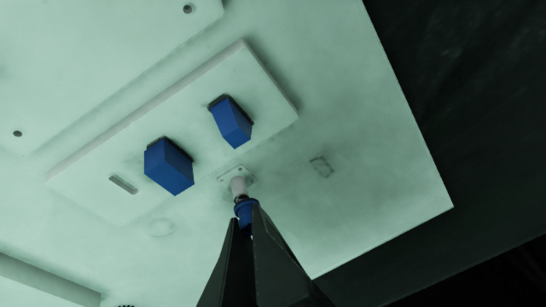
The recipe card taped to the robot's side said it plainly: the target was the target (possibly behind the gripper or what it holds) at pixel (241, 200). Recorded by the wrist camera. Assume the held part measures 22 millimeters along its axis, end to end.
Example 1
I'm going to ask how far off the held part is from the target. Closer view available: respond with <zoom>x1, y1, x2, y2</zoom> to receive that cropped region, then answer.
<zoom>200, 150, 300, 250</zoom>
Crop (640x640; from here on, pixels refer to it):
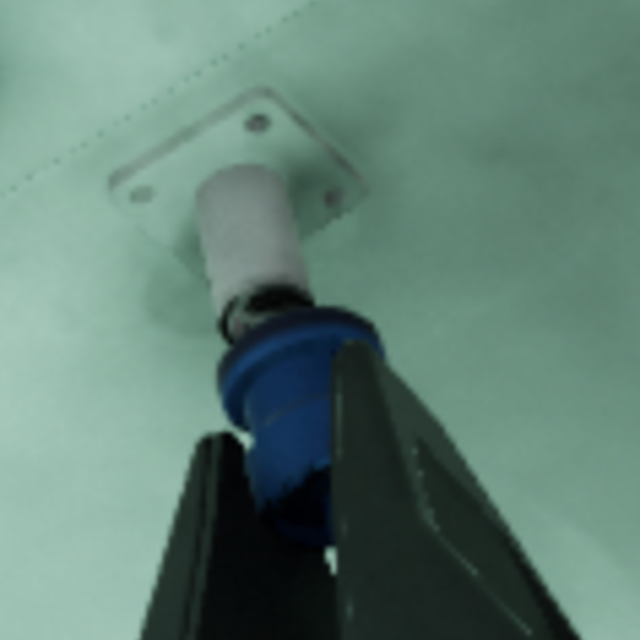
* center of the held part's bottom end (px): (297, 358)
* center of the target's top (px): (268, 322)
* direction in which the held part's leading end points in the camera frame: [-0.28, -0.70, 0.66]
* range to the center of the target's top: 22.2 cm
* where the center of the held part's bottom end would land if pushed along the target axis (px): (290, 329)

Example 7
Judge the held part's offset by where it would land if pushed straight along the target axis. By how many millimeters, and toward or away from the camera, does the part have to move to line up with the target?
2 mm toward the camera.

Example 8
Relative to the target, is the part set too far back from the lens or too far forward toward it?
Too far back from the lens, 2 mm.

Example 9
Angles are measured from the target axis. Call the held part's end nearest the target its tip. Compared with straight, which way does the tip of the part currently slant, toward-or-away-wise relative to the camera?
Toward the camera

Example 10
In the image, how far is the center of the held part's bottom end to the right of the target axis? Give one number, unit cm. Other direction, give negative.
0.2

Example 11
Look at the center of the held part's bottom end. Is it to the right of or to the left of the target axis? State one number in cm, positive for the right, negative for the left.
0.2
